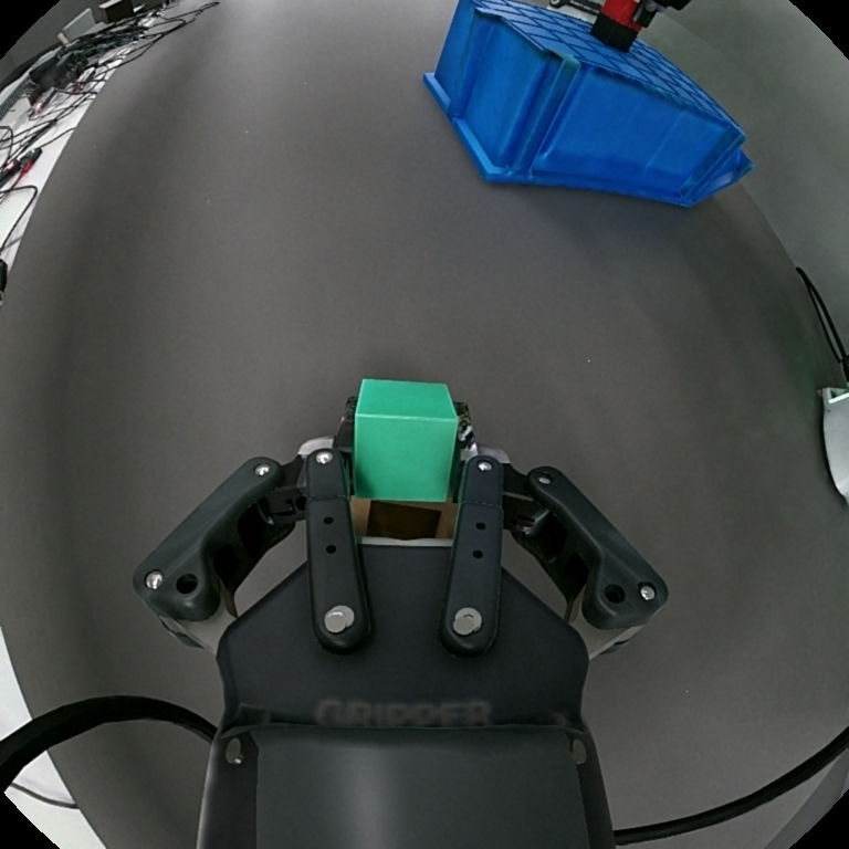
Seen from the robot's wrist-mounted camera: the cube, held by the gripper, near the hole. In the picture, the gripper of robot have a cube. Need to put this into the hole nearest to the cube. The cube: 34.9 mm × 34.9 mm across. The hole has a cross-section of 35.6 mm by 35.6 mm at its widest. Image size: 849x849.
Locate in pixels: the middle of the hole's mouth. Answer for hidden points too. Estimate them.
(407, 523)
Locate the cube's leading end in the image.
(399, 475)
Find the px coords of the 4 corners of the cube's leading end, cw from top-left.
(360, 451), (437, 455), (446, 502), (354, 498)
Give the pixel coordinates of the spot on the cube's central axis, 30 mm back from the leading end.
(404, 409)
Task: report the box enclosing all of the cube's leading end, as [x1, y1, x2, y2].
[354, 451, 446, 502]
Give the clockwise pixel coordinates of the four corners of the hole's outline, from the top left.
(370, 499), (441, 510), (450, 551), (365, 539)
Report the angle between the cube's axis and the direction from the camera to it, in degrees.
56 deg
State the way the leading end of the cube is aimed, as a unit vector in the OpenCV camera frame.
[-0.10, 0.89, 0.44]
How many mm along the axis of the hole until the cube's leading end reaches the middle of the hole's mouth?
25.3 mm
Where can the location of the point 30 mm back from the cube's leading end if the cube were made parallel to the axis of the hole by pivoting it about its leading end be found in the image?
(413, 405)
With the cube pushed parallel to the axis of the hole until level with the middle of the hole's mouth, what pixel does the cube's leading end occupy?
(389, 526)
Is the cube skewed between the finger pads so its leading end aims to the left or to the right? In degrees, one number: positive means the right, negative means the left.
-3
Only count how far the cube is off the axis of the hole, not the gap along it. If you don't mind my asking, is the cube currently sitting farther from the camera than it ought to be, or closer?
closer
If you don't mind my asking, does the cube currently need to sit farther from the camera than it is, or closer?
farther
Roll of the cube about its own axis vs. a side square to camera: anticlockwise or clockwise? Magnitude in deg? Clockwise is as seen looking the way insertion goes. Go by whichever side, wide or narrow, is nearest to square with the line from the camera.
anticlockwise, 3 deg
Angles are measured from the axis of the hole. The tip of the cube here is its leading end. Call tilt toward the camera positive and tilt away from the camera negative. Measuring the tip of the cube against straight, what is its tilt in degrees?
-11°
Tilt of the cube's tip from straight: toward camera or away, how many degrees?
Away, 11°
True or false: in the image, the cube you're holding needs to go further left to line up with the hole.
False
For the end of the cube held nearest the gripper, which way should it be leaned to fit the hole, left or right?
right
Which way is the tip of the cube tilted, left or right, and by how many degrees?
Right, 5 degrees
